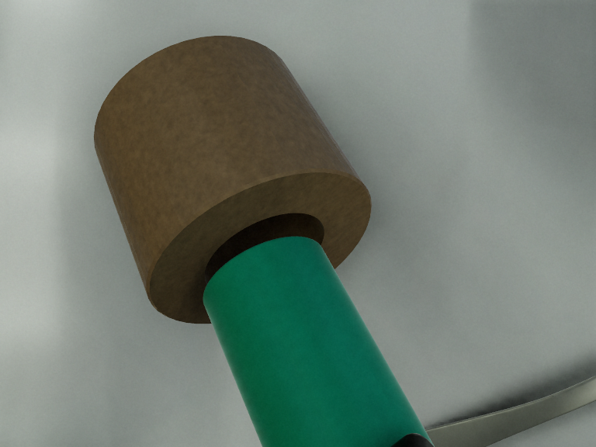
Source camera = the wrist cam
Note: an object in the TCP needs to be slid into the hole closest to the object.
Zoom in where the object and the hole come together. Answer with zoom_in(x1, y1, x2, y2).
zoom_in(40, 127, 360, 447)
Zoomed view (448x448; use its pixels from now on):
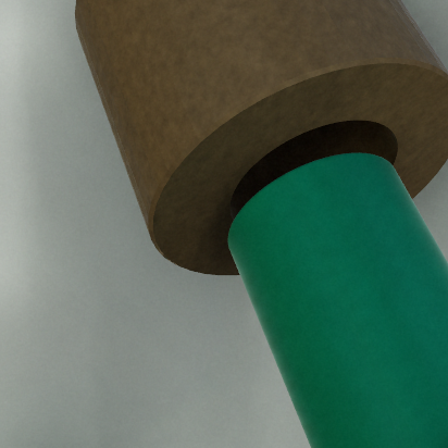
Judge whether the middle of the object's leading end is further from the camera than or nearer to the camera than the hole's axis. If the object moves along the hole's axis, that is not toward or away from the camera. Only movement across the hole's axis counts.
Nearer
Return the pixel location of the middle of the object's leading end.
(313, 209)
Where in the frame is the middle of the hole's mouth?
(316, 180)
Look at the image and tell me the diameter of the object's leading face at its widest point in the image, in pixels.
183
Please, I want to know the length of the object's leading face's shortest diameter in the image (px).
86
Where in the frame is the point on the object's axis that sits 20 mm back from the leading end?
(367, 321)
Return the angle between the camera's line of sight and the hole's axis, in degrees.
60.8
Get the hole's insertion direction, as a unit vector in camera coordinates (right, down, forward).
[-0.42, -0.75, 0.51]
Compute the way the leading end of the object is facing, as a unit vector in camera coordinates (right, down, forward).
[-0.42, -0.75, 0.51]
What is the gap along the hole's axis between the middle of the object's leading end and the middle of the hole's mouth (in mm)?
5.6
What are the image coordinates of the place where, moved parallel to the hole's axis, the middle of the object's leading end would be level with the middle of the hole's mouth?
(299, 181)
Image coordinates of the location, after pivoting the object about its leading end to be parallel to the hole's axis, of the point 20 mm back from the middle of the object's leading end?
(367, 321)
